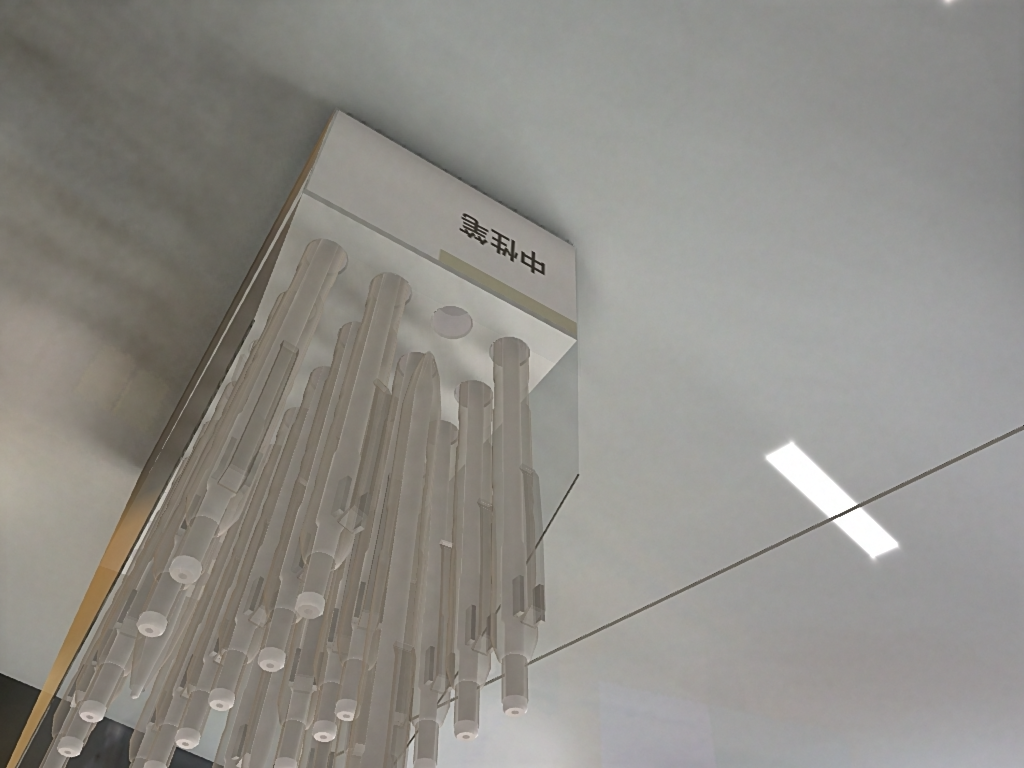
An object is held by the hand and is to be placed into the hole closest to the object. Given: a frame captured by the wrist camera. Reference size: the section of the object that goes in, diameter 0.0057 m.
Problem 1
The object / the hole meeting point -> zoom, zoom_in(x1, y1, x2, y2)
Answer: zoom_in(360, 260, 520, 420)
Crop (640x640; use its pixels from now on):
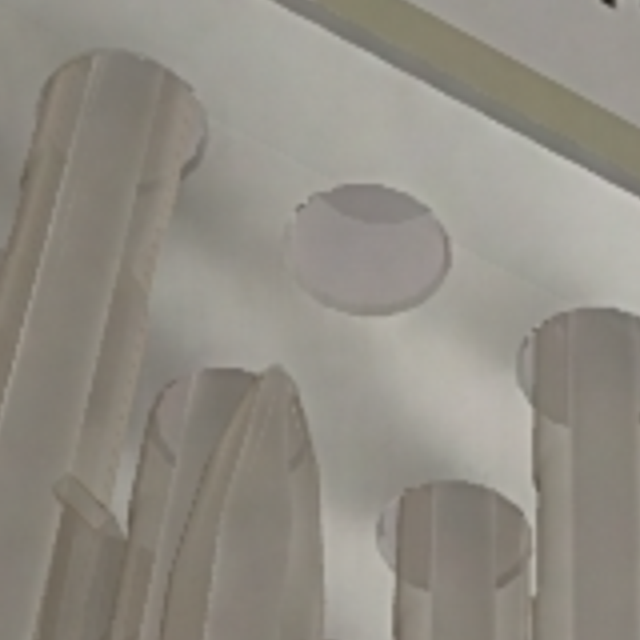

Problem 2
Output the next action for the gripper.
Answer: Move the object 4.4 mm right and 3.4 mm to the near side. Then guide it straight in.

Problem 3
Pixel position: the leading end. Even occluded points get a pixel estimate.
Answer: (276, 365)

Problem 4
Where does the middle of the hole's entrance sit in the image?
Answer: (366, 250)

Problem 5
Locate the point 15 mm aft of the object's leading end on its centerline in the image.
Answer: (254, 531)

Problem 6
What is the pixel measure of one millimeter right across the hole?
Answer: 16.1

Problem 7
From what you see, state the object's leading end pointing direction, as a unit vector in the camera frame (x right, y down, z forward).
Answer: [0.01, -0.67, 0.75]

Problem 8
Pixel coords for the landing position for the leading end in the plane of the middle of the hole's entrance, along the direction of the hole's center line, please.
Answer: (290, 281)

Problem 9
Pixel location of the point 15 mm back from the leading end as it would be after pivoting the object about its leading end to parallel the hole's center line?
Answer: (248, 532)

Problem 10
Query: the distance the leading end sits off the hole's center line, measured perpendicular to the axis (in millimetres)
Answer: 5.5
